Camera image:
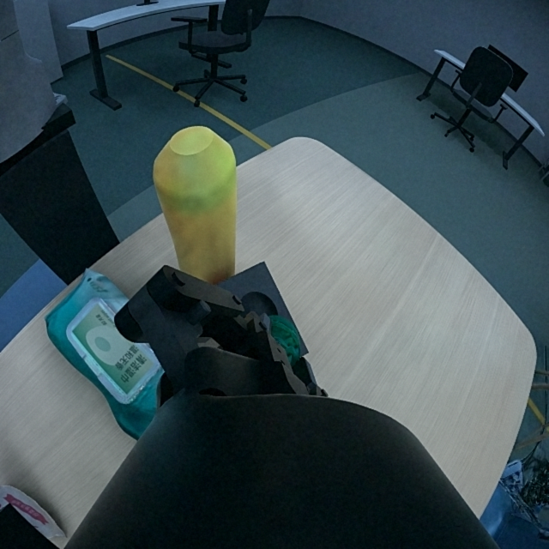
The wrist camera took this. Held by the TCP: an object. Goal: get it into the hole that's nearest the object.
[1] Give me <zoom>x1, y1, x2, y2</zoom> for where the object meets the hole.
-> <zoom>200, 260, 330, 390</zoom>
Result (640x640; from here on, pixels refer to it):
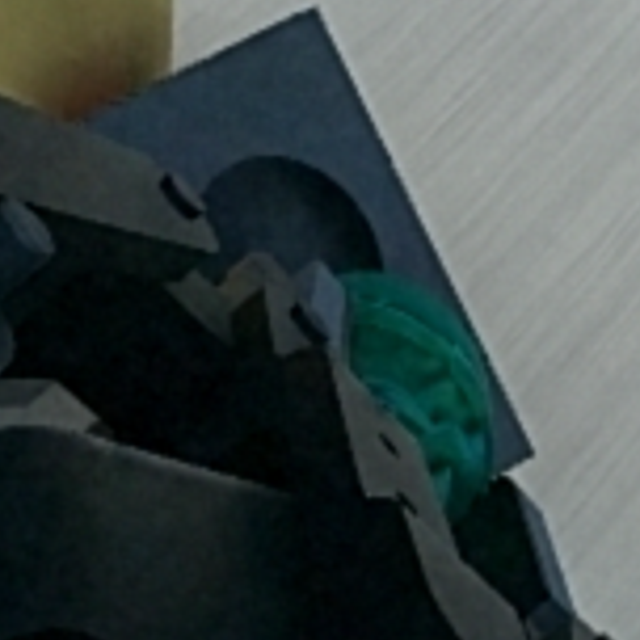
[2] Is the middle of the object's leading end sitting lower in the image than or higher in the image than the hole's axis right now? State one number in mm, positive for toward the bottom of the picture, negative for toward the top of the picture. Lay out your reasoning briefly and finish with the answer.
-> Leading end at [382, 385], hole at [284, 266]
Gap along the axis ≈ 33.5 mm
Pushed straight in, it lands at [352, 339]
Its miss has a component of 73.8 px toward the bottom of the picture
Scale that way ≈ 5.85 px/mm
Offset = 73.8 / 5.85 = 12.6 mm
Final answer: 12.6
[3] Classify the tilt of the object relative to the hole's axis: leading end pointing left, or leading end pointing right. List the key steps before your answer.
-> Leading end at [382, 385]
10 mm back along its center line: [380, 407]
If it were straight, that would be at [394, 402]
The difference has a component of 13.0 px left
At about 7.2 px/mm, that's 13.0 / 7.2 = 1.8 mm
Its rear end leans asin(1.8 / 10) = 10° that way, so its leading end points right
Final answer: right
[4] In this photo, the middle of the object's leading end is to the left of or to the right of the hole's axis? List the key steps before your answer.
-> Leading end at [382, 385], hole at [284, 266]
Gap along the axis ≈ 33.5 mm
Pushed straight in, it lands at [352, 339]
Its miss has a component of 67.6 px right
Scale that way ≈ 5.94 px/mm
Offset = 67.6 / 5.94 = 11.4 mm
Final answer: right
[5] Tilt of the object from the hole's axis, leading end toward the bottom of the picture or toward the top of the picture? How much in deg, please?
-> 4° up
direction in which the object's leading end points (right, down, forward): [0.04, -0.07, 1.00]
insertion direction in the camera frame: [-0.14, -0.01, 0.99]
